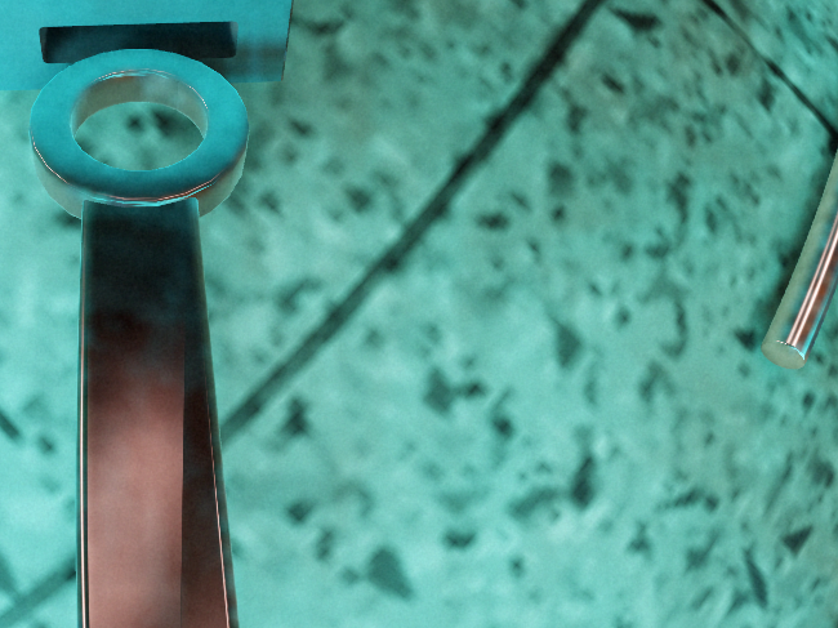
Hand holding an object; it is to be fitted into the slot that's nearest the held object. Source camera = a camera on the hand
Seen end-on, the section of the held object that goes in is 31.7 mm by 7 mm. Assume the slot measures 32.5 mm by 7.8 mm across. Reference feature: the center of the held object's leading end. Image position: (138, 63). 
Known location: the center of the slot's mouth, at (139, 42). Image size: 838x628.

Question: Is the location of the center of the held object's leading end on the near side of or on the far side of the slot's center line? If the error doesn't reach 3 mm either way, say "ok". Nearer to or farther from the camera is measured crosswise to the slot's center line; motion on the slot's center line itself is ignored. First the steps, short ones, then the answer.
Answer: Leading end at (138, 63), slot at (139, 42)
Gap along the axis ≈ 2.9 mm
Pushed straight in, it lands at (137, 52)
Its miss has a component of 9.3 px to the far side
Scale that way ≈ 4.68 px/mm
Offset = 9.3 / 4.68 = 2.0 mm
Answer: ok
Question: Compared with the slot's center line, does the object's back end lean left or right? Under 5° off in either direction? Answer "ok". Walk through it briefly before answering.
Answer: Leading end at (138, 63)
50 mm back along its center line: (144, 342)
If it were straight, that would be at (150, 343)
The difference has a component of 6.3 px left
At about 8.6 px/mm, that's 6.3 / 8.6 = 0.7 mm
Its back end leans asin(0.7 / 50) = 1° that way, so its leading end points right
Answer: ok
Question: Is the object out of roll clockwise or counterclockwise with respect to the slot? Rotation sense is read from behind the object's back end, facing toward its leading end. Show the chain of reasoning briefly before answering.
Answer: Across its leading end, its midline runs from (96, 63) to (179, 63)
Matched to the slot, that would run from (96, 64) to (179, 62)
So it's rolled about 2° clockwise
Answer: clockwise
